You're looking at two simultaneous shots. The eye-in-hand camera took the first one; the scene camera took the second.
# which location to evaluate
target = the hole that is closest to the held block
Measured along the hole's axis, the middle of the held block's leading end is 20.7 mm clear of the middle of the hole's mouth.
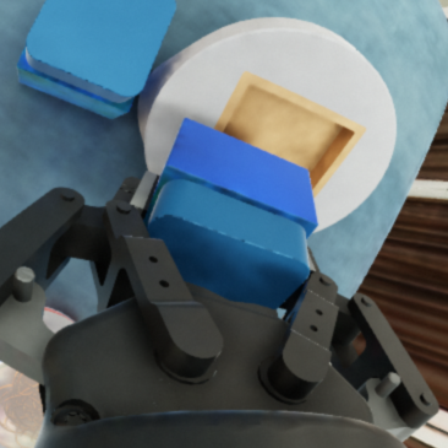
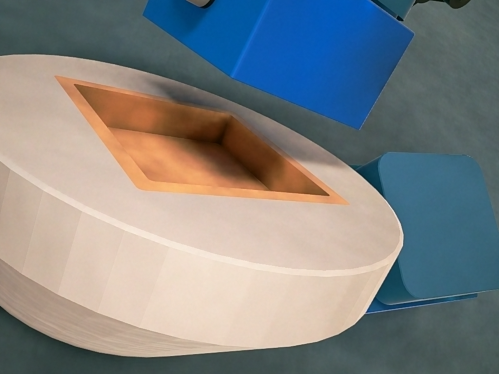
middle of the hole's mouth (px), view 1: [275, 156]
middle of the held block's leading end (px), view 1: [221, 193]
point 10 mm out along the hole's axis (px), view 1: [278, 168]
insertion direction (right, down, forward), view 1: [-0.04, -0.61, 0.79]
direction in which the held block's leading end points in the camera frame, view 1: [0.06, -0.57, 0.82]
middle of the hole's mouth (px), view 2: [200, 139]
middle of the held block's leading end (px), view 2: [250, 72]
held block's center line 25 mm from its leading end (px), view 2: [284, 6]
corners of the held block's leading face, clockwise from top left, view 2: [140, 14], [263, 69], [360, 131], [231, 78]
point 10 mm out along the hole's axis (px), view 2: [211, 110]
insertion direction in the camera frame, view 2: [-0.36, 0.86, 0.35]
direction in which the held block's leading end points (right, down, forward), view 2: [-0.45, 0.85, 0.28]
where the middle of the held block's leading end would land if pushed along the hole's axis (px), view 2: [230, 125]
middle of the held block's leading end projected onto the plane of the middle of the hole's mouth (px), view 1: [221, 167]
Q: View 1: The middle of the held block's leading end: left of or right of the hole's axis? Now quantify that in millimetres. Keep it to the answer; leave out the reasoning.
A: left, 29.3 mm
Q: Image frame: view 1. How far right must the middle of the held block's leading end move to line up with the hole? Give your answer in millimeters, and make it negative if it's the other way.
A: 29.3
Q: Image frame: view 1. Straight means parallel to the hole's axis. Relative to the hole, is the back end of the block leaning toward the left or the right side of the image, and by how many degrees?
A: Toward the left side, 5 degrees
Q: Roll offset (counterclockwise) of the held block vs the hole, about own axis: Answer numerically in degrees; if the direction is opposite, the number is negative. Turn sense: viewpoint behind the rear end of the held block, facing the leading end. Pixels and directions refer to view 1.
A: 1
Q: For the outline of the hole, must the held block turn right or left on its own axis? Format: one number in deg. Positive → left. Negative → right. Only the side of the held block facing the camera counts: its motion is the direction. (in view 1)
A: -1
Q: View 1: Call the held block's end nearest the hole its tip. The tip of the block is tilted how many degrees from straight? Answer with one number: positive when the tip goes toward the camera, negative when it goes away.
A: -4°
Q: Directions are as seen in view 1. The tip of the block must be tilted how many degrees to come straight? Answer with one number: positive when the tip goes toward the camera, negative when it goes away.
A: +4°
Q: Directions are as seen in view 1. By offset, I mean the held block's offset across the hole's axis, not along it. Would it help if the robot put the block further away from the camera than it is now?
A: No
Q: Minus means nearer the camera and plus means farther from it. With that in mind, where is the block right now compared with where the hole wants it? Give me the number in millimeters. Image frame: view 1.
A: +2.6 mm
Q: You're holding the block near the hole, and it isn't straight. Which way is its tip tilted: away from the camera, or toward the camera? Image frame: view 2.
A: toward
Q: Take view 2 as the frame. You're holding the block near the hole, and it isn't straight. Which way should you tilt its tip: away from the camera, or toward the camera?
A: away
